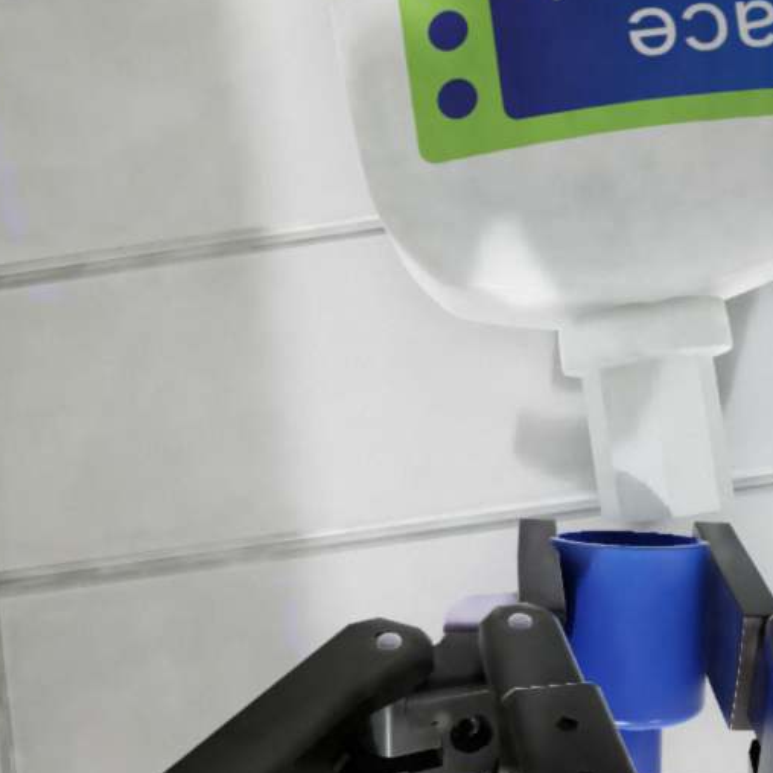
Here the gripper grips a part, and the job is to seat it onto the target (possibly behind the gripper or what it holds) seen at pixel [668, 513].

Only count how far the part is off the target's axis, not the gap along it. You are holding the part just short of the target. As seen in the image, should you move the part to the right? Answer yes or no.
Yes
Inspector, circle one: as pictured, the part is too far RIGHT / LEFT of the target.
Left
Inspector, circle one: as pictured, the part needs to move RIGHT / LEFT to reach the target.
Right
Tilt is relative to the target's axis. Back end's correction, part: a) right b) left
a
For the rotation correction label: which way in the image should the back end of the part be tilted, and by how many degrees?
Right, 10°
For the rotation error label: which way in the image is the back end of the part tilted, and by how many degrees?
Left, 10°
